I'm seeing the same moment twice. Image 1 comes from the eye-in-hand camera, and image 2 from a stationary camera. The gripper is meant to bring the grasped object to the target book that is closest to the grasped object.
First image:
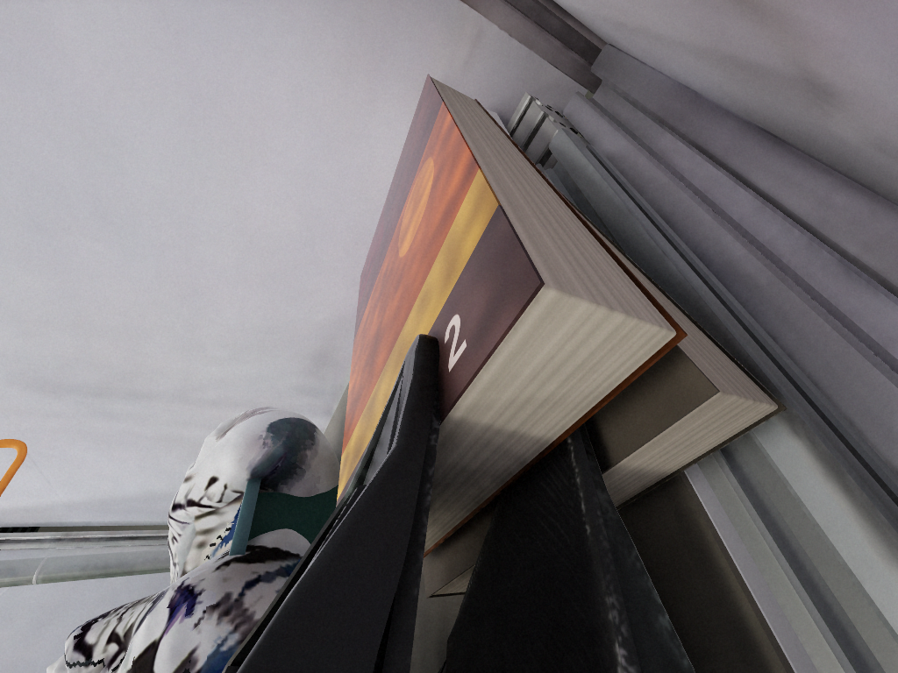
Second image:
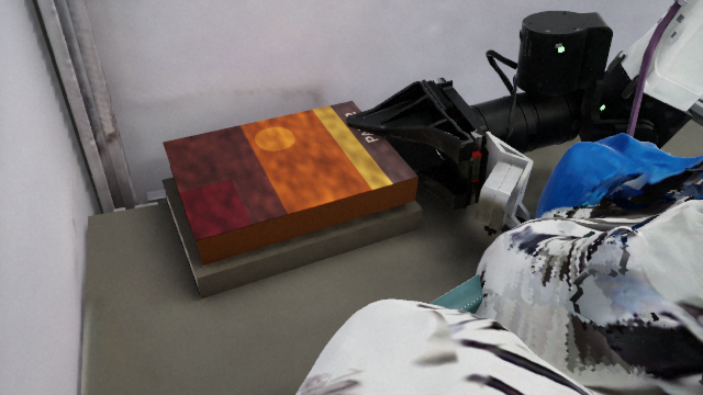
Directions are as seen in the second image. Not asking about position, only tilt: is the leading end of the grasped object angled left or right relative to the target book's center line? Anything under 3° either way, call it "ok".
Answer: ok
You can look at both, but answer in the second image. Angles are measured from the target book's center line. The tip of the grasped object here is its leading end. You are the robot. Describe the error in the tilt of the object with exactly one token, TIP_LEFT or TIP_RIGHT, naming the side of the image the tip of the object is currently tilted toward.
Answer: TIP_RIGHT
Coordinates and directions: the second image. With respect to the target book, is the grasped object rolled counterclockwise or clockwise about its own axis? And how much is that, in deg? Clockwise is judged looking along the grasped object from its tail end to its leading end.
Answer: 1° clockwise
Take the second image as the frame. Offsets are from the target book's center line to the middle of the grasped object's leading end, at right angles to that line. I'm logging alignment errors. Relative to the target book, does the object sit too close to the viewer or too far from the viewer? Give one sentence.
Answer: It sits too far from the viewer.
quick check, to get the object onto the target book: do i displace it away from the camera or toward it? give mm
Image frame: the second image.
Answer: toward the camera, 7.5 mm
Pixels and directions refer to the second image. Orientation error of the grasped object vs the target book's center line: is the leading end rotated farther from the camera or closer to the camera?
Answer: farther
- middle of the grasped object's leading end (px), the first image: (447, 294)
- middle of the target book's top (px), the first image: (452, 308)
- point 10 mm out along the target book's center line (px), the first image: (434, 303)
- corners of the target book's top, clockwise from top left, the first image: (470, 118), (720, 390), (425, 601), (395, 291)
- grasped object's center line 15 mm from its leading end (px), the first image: (416, 285)
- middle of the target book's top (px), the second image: (291, 194)
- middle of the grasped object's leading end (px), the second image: (289, 183)
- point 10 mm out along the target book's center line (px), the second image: (291, 185)
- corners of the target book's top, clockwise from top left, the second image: (160, 179), (357, 135), (424, 209), (196, 278)
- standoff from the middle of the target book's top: 7.0 mm
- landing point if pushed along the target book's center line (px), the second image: (289, 189)
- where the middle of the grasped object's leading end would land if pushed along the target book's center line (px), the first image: (460, 298)
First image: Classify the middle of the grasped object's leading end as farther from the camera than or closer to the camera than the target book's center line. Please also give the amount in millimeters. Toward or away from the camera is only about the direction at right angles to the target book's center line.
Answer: 5.2 mm closer
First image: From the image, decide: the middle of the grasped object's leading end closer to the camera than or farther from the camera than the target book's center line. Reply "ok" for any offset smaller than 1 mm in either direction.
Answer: closer
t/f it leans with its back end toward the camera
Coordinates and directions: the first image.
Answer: false
